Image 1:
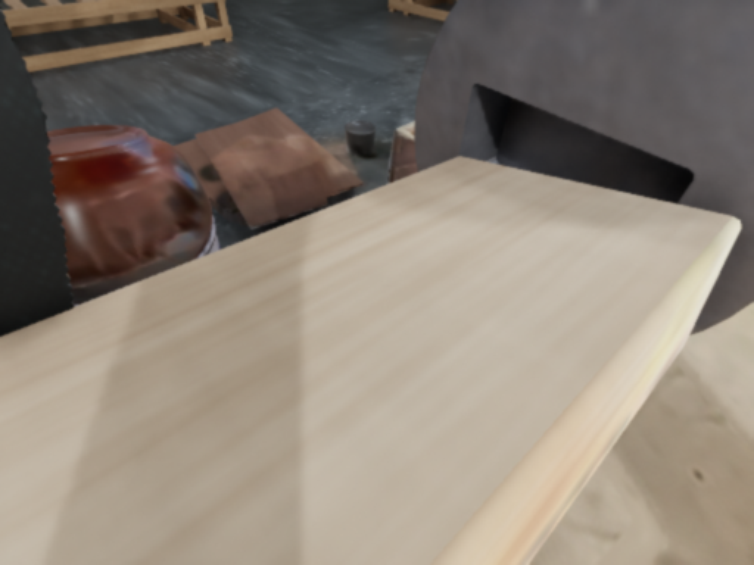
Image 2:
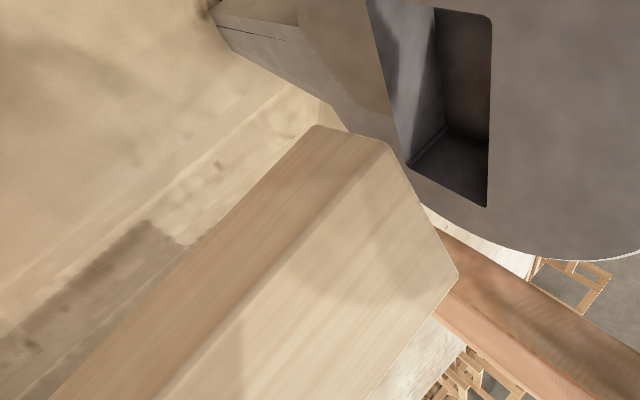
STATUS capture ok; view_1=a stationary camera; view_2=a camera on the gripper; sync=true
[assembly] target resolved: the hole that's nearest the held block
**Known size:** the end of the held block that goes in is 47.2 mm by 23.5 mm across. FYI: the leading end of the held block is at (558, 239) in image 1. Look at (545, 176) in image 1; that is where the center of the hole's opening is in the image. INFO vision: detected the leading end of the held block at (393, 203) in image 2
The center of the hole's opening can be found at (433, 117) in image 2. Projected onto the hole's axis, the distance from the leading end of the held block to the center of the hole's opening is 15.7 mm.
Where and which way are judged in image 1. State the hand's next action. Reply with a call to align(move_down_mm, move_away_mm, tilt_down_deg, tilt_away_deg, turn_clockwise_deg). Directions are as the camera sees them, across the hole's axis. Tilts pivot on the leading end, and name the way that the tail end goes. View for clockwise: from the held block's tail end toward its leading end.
align(-12.1, 6.8, 0, 4, 13)
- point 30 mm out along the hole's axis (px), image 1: (450, 226)
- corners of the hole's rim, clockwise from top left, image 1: (473, 81), (698, 172), (624, 280), (453, 179)
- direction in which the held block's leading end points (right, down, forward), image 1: [0.75, -0.42, 0.52]
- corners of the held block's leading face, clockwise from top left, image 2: (313, 120), (390, 139), (462, 276), (394, 239)
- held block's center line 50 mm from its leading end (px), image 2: (242, 379)
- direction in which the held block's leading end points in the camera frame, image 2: [0.66, -0.73, 0.19]
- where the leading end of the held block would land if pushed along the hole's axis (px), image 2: (436, 158)
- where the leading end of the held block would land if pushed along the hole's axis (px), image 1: (602, 210)
